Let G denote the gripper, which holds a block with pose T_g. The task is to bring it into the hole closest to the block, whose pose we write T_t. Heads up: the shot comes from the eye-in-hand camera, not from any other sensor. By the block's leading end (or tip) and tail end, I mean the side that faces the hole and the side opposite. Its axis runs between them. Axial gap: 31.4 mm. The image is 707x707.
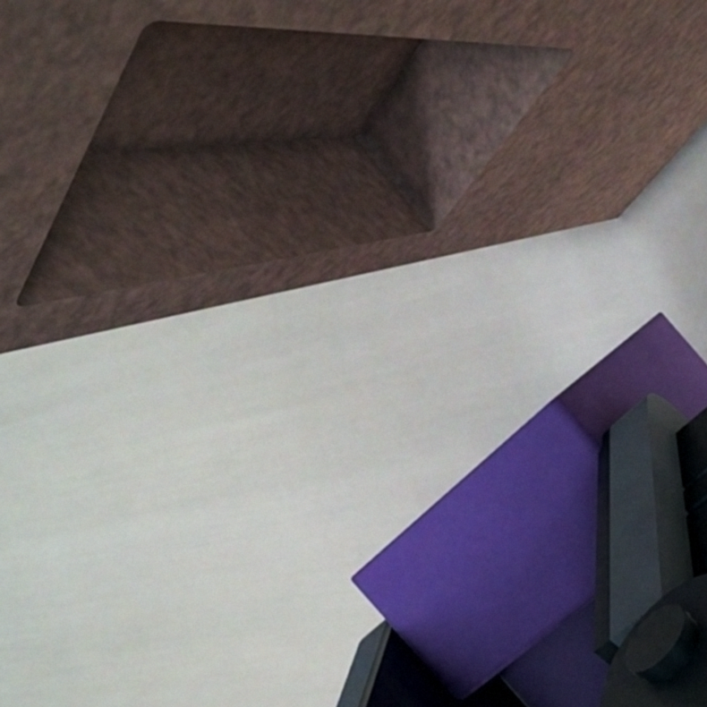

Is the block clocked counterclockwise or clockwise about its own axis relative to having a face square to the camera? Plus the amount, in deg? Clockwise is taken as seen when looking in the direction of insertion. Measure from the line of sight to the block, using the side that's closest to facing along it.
Counterclockwise, 21.9 degrees
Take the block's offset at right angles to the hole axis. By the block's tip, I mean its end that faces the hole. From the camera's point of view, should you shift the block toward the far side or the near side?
The near side
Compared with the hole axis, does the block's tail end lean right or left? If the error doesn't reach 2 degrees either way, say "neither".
Right
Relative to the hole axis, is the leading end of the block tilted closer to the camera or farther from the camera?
Closer
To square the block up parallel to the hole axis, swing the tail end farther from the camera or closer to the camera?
Closer
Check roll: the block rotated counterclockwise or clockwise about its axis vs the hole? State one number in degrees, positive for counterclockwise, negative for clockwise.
-13.4
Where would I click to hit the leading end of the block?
(531, 421)
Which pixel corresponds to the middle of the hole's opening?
(337, 158)
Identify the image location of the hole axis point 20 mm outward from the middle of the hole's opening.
(449, 299)
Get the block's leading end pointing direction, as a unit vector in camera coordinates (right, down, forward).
[-0.66, -0.75, -0.02]
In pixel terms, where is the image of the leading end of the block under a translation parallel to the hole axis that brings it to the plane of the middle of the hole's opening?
(387, 242)
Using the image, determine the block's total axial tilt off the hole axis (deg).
8.7 degrees
